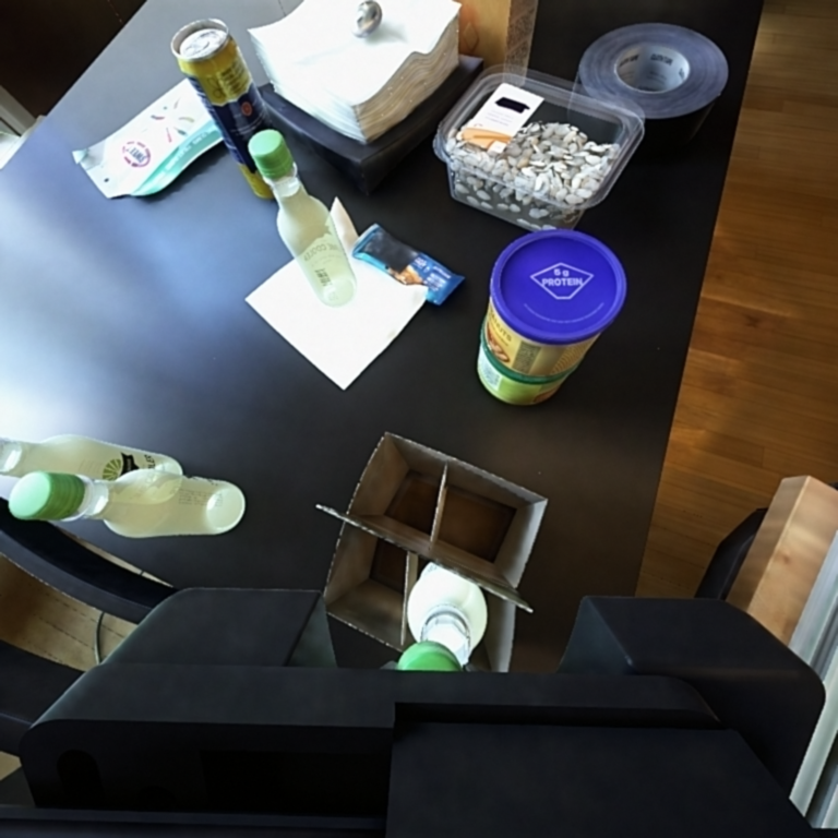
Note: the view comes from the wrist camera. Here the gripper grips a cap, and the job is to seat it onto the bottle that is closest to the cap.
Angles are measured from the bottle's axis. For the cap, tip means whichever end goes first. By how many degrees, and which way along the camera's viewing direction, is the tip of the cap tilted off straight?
6° away from the camera
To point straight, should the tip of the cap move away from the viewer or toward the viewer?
toward
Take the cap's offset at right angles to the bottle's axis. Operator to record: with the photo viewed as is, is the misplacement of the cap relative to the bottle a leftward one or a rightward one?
Leftward
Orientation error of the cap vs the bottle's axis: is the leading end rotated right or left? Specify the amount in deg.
left, 5 deg
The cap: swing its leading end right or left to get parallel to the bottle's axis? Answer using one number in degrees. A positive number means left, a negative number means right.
-5
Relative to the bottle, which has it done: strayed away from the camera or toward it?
away
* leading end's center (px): (429, 680)
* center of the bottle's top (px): (444, 650)
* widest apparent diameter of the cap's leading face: 83 px
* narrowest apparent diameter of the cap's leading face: 69 px
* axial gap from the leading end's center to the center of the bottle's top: 17.4 mm
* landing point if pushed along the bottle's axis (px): (431, 662)
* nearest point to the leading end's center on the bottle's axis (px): (443, 665)
